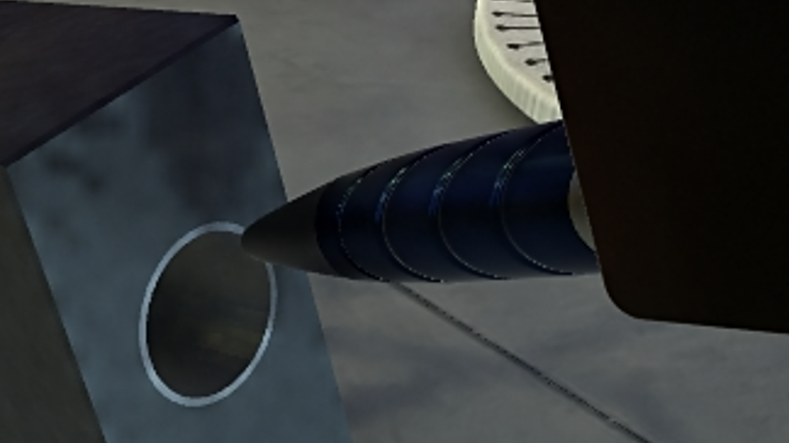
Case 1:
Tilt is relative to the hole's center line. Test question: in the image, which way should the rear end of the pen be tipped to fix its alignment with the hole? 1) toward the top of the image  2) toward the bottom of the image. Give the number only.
2

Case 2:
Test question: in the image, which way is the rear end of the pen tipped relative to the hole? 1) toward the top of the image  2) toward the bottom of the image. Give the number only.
1

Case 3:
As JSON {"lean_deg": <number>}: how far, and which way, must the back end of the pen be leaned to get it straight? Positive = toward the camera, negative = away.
{"lean_deg": -14}

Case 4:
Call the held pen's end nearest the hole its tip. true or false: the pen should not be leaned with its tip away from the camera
true

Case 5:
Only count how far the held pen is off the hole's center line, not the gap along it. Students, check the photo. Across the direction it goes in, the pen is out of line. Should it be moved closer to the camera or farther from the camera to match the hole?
Farther

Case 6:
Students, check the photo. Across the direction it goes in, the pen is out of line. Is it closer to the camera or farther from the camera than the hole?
Closer

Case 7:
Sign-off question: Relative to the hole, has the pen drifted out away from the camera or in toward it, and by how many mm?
In toward the camera, 5.3 mm

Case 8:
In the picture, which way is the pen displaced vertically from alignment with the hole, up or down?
Up
